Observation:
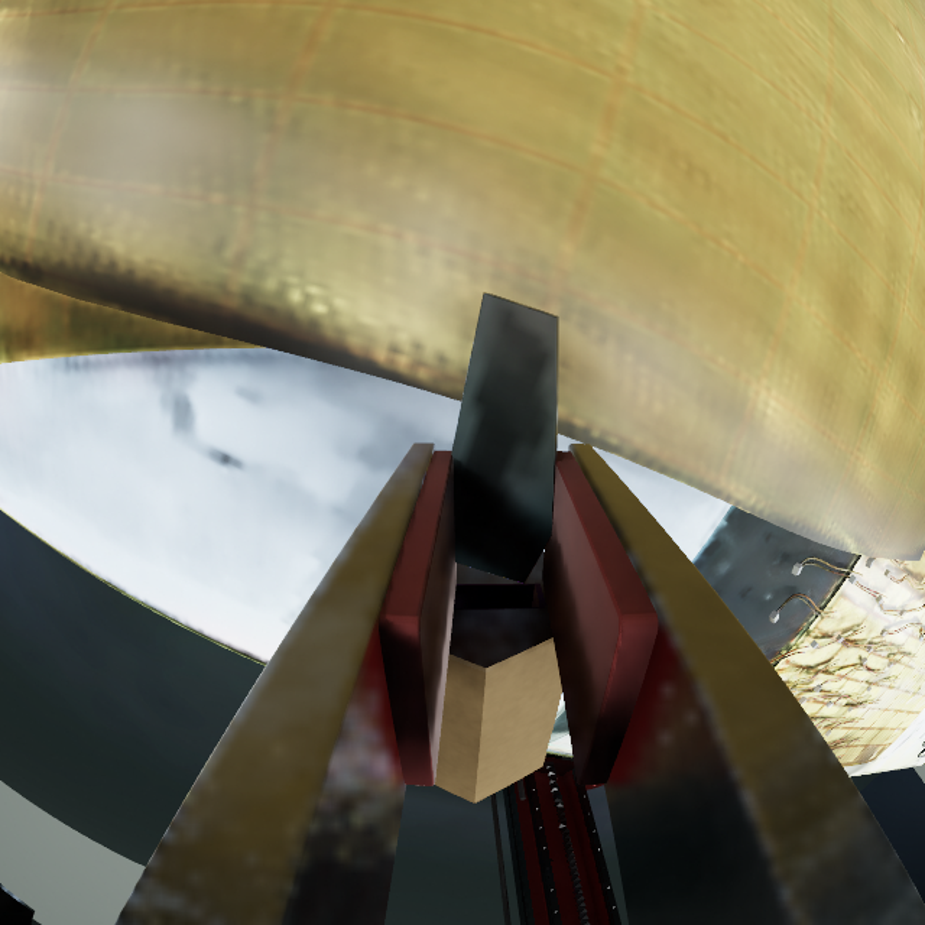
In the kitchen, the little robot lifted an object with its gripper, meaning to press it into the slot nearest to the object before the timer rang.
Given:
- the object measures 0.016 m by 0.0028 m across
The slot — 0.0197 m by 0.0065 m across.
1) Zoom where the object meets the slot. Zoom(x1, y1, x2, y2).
zoom(220, 300, 750, 830)
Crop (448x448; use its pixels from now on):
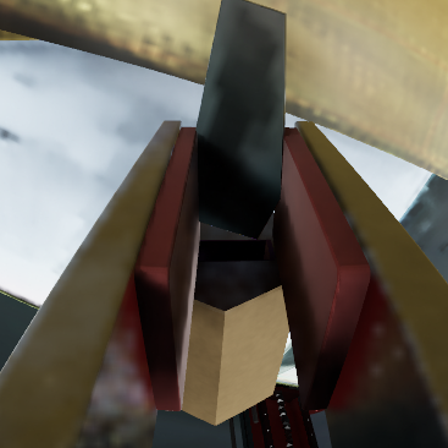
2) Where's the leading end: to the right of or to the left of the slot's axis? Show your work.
Leading end at (235, 232), slot at (219, 250)
Gap along the axis ≈ 4.5 mm
Pushed straight in, it lands at (234, 251)
Its miss has a component of 14.5 px right
Scale that way ≈ 5.01 px/mm
Offset = 14.5 / 5.01 = 2.9 mm
Final answer: right
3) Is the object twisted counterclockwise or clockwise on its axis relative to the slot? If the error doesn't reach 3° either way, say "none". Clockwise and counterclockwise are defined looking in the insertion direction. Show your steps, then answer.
Across its leading end, its midline runs from (211, 228) to (261, 237)
Matched to the slot, that would run from (210, 233) to (261, 232)
So it's rolled about 17° clockwise
Final answer: clockwise
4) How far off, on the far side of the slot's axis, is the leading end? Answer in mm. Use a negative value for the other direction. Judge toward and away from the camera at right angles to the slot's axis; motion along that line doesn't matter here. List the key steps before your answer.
Leading end at (235, 232), slot at (219, 250)
Gap along the axis ≈ 4.5 mm
Pushed straight in, it lands at (234, 251)
Its miss has a component of 0.2 px to the near side
Scale that way ≈ 3.02 px/mm
Offset = 0.2 / 3.02 = 0.1 mm
Final answer: -0.1
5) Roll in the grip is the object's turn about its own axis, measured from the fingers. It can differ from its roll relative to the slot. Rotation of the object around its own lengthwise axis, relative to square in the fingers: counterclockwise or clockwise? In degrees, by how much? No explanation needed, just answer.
14° clockwise
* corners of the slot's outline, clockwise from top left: (171, 240), (266, 240), (271, 259), (169, 259)
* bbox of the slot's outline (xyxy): [169, 240, 271, 259]
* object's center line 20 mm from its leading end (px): (242, 135)
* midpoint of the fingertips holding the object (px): (237, 184)
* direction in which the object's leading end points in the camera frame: [-0.02, 0.94, 0.35]
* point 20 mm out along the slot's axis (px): (224, 159)
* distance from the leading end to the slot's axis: 2.9 mm
